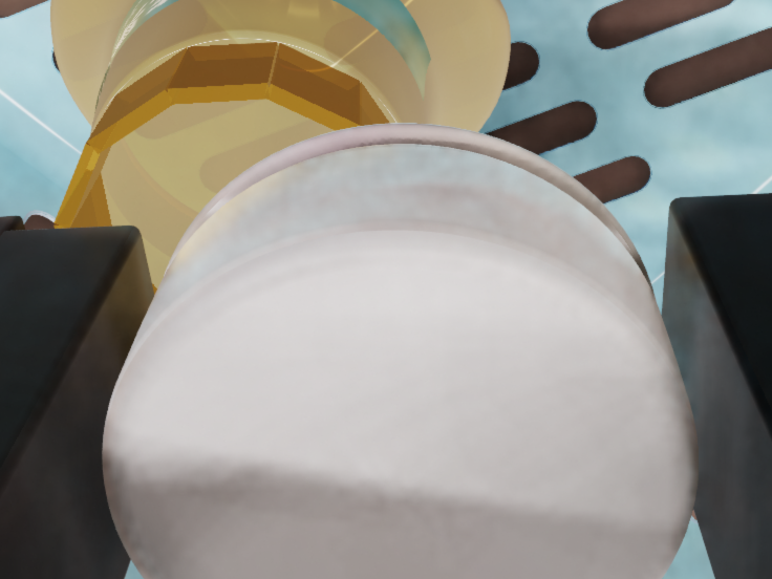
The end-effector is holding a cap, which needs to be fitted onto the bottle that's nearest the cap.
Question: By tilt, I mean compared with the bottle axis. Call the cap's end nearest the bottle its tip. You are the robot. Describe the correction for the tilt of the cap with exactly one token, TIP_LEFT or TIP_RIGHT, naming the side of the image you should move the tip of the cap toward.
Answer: TIP_LEFT
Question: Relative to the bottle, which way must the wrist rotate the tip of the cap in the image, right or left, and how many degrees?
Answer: Left, 4 degrees
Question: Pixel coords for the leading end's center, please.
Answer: [408, 357]
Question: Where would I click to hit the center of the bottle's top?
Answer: [241, 254]
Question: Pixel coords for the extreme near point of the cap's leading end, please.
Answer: [434, 121]
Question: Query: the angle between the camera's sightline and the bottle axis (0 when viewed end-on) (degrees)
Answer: 28°
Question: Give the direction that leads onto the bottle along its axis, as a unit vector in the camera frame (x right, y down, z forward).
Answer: [-0.08, -0.47, 0.88]
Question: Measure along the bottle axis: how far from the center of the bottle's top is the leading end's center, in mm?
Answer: 17 mm
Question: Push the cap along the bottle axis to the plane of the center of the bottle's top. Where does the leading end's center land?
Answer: [399, 255]
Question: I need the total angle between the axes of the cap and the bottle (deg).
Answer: 4°
